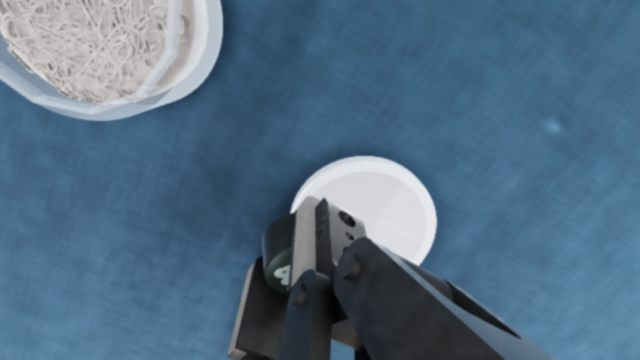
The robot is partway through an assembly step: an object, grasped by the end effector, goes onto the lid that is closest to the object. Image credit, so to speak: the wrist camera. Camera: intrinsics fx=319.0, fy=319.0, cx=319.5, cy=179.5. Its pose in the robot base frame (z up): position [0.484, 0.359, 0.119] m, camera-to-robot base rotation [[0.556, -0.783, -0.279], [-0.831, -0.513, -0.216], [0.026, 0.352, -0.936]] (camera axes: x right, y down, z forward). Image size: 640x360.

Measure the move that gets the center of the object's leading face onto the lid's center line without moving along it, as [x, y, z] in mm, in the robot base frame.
[13.3, -21.7, 0.0]
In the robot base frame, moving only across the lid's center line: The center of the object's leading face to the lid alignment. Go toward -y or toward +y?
-y
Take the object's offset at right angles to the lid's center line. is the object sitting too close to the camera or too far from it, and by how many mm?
too close to the camera, 3.9 mm
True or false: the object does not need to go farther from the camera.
False
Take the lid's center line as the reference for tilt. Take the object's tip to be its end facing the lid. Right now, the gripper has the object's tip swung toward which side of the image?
Left
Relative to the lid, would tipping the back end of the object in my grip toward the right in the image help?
No
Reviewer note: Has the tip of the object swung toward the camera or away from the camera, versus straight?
The tip has swung 18° toward the camera.
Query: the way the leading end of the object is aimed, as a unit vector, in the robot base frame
[0.15, 0.30, -0.94]
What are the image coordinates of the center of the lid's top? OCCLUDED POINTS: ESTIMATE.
(362, 231)
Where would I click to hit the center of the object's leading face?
(299, 238)
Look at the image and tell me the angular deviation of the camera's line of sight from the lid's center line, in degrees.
31 deg
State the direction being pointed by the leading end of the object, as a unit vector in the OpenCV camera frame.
[-0.19, -0.60, 0.78]
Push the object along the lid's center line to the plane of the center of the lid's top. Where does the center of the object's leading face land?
(299, 230)
